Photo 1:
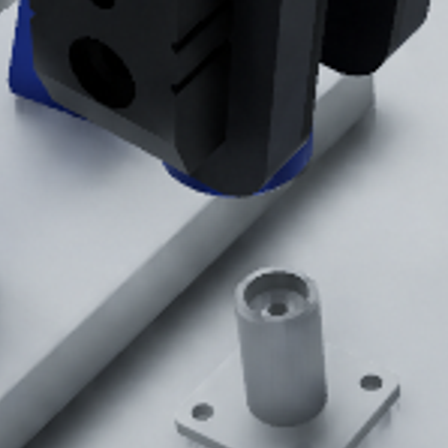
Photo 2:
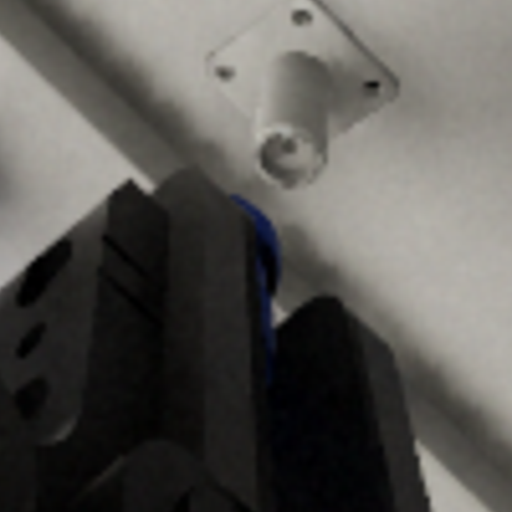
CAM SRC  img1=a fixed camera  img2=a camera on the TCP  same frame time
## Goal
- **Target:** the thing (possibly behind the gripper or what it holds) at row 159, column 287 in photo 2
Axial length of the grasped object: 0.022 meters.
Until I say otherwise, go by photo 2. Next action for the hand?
Tilt the grasped object's rear end 4.4° left and 3.1° to the far side, pivoting on its leading end. Move the grasped object 0.0064 m right and 0.0024 m to the near side. Then slide it straight on.
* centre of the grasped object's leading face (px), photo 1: [235, 147]
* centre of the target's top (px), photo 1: [276, 293]
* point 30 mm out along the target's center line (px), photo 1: [249, 30]
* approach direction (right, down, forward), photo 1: [0.16, 0.73, 0.66]
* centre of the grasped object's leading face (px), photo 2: [209, 247]
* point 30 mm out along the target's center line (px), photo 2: [256, 379]
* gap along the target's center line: 0.0132 m
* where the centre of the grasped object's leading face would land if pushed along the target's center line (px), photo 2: [227, 163]
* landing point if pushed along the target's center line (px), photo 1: [247, 252]
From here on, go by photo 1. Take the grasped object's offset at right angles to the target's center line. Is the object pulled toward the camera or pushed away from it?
pushed
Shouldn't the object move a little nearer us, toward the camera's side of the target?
Yes
